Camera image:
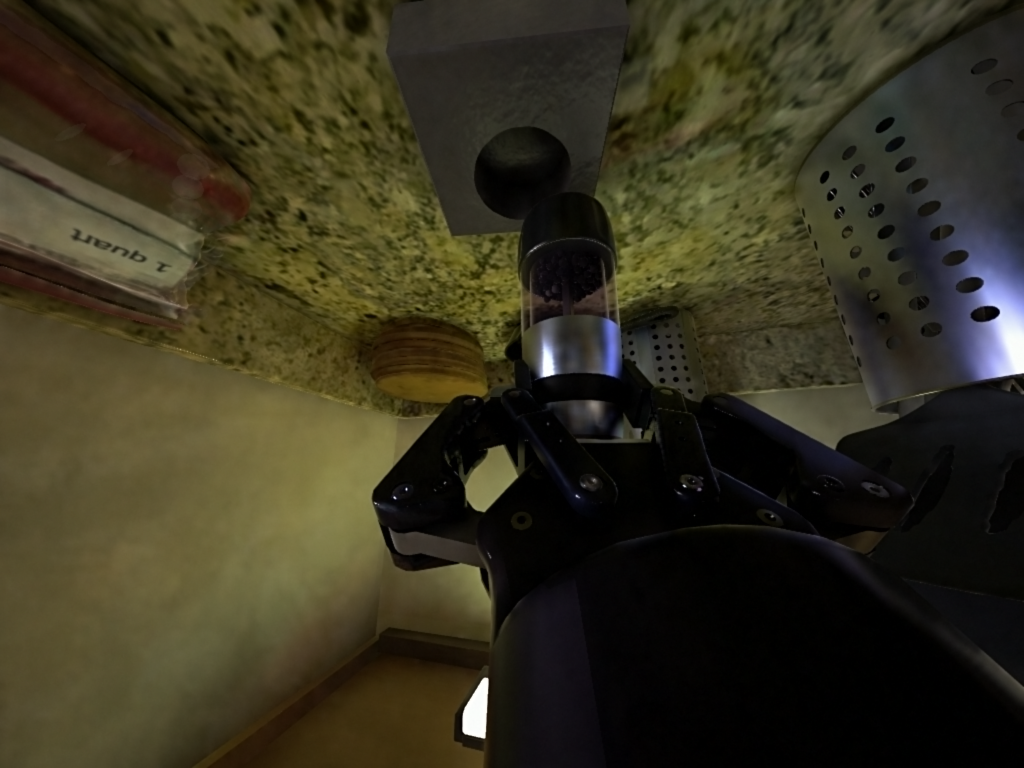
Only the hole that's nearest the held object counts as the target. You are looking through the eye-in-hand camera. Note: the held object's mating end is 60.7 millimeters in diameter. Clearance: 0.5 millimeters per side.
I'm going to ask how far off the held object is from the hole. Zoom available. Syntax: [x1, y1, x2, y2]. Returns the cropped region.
[360, 0, 870, 510]
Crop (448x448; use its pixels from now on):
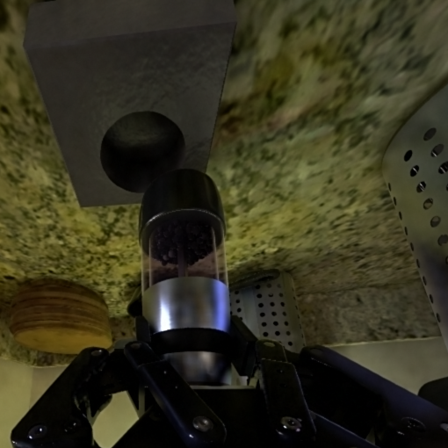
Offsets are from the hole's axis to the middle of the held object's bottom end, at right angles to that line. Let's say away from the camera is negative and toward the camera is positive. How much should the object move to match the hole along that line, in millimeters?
+16.8 mm
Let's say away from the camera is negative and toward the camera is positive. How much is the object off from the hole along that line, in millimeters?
-16.8 mm
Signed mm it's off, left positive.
-24.8 mm
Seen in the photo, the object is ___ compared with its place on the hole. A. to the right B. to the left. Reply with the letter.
A
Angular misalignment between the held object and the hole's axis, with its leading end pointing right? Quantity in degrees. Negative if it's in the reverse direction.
1.0
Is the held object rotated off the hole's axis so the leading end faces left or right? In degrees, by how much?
right, 1.0°
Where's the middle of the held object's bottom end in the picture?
x=179, y=199
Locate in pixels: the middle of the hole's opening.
x=142, y=158
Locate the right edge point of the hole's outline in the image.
x=186, y=152
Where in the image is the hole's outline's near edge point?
x=137, y=111
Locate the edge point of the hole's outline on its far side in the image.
x=146, y=192
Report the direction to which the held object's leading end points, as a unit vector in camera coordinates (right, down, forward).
[0.01, -0.96, 0.29]
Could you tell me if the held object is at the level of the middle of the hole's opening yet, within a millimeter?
no
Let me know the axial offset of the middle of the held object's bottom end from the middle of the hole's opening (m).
0.0247 m
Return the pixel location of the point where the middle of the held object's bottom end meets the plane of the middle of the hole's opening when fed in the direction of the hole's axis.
x=177, y=174
